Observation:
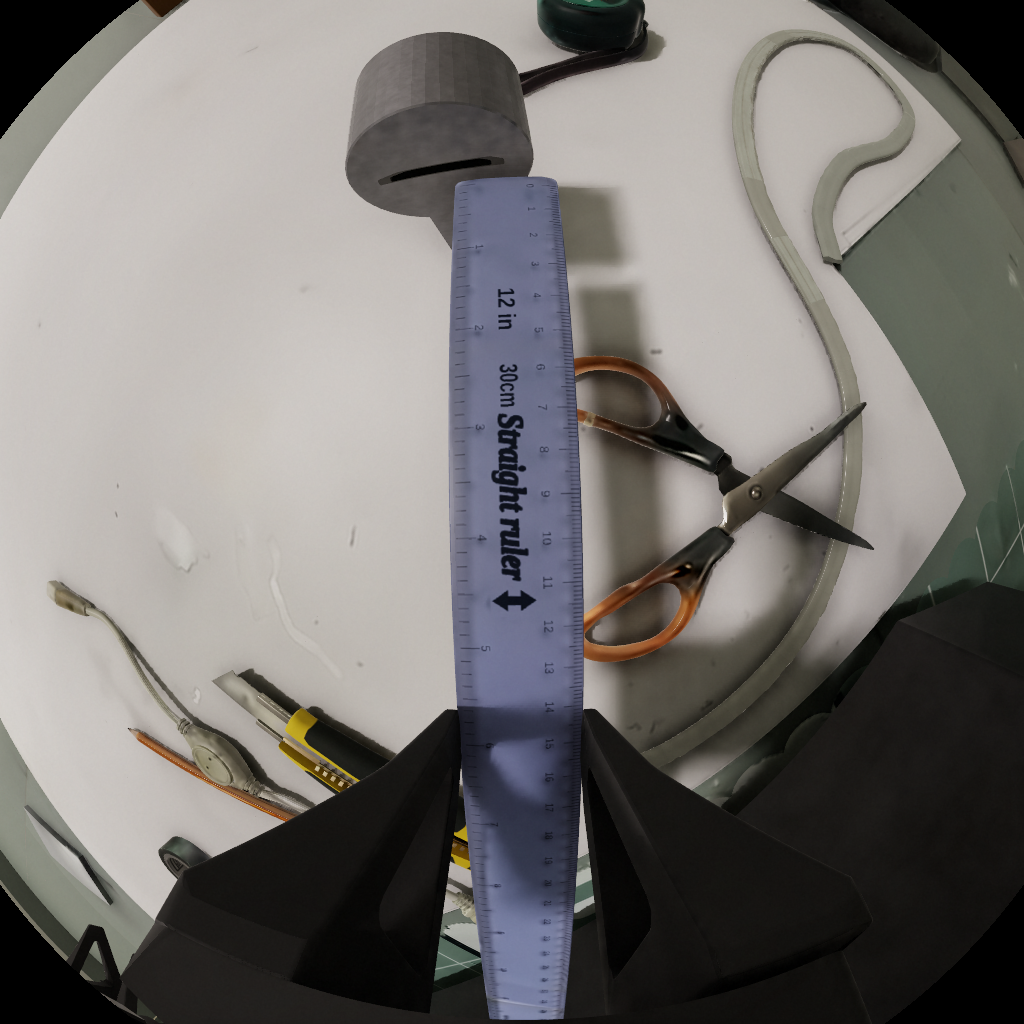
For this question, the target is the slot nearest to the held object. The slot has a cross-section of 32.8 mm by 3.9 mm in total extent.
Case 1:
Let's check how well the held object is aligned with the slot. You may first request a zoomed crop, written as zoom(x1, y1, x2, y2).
zoom(230, 80, 700, 550)
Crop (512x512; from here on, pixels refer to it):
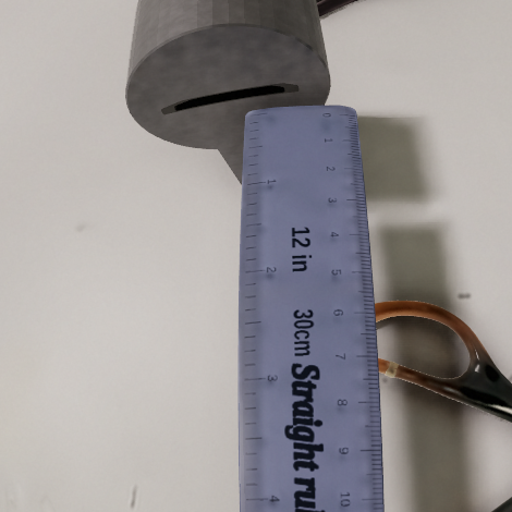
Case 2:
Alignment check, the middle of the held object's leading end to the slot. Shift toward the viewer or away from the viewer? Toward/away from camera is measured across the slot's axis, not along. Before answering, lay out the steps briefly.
Leading end at [300, 107], slot at [228, 96]
Gap along the axis ≈ 9.6 mm
Pushed straight in, it lands at [297, 84]
Its miss has a component of 6.2 px toward the viewer
Scale that way ≈ 2.1 px/mm
Offset = 6.2 / 2.1 = 3.0 mm
Answer: away
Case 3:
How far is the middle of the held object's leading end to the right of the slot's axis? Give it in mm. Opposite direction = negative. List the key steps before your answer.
Leading end at [300, 107], slot at [228, 96]
Gap along the axis ≈ 9.6 mm
Pushed straight in, it lands at [297, 84]
Its miss has a component of 70.1 px to the right
Scale that way ≈ 3.5 px/mm
Offset = 70.1 / 3.5 = 20.0 mm
Answer: +20.0
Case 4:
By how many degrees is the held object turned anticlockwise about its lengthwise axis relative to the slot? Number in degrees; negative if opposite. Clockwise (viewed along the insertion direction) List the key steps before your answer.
Across its leading end, its midline runs from [248, 110] to [353, 106]
Matched to the slot, that would run from [248, 111] to [353, 104]
So it's rolled about 2° clockwise
Answer: -2
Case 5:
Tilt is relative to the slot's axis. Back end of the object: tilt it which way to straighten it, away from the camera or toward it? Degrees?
Away from the camera, 6°
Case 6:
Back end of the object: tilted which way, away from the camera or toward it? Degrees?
Toward the camera, 6°
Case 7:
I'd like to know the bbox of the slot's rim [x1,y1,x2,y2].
[175, 85, 284, 109]
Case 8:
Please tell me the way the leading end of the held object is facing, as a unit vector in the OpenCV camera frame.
[-0.03, -1.00, 0.04]
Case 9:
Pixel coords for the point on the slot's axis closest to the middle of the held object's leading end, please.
[229, 119]
